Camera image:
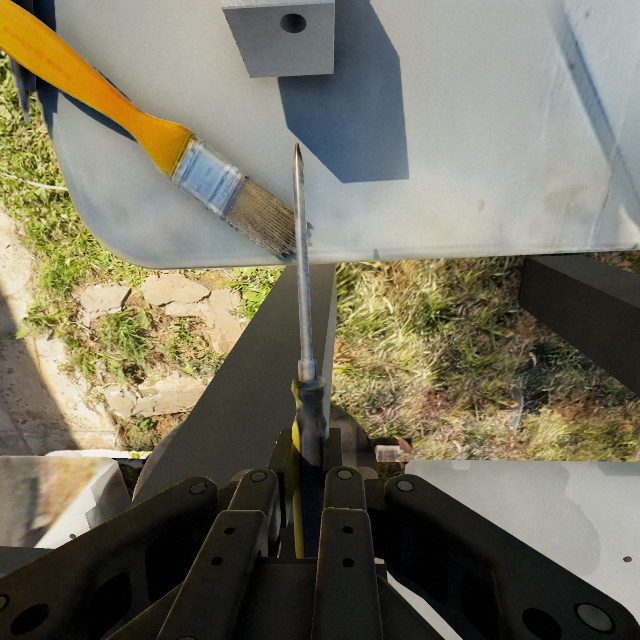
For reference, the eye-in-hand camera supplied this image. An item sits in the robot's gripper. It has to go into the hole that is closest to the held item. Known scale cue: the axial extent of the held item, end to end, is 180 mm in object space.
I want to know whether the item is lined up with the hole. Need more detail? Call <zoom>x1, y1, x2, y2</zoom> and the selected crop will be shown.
<zoom>150, 0, 410, 260</zoom>
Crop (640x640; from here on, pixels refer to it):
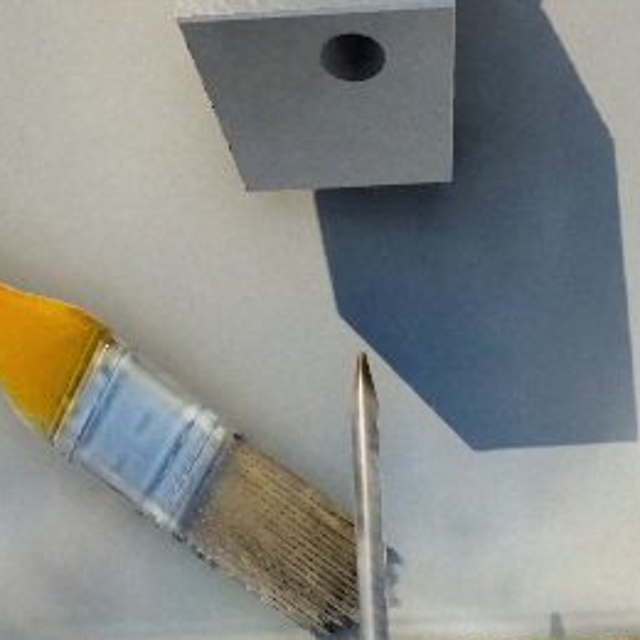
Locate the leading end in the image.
(362, 352)
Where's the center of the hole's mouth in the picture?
(352, 58)
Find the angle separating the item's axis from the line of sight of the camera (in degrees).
72 deg
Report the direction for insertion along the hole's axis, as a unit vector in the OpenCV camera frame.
[-0.03, -0.99, -0.15]
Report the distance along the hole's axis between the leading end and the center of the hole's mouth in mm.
36.5 mm
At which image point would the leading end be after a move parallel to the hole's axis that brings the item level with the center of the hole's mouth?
(351, 86)
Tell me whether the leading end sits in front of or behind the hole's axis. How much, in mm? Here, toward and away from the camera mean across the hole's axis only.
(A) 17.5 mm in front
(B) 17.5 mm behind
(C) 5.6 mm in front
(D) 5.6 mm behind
D
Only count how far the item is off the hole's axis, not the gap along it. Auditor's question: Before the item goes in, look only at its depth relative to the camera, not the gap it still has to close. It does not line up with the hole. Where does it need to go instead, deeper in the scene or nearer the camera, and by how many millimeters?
Nearer the camera, 5.6 mm
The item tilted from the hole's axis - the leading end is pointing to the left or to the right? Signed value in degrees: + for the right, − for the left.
0
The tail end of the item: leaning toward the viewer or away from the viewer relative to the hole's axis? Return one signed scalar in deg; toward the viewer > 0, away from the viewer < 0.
-1
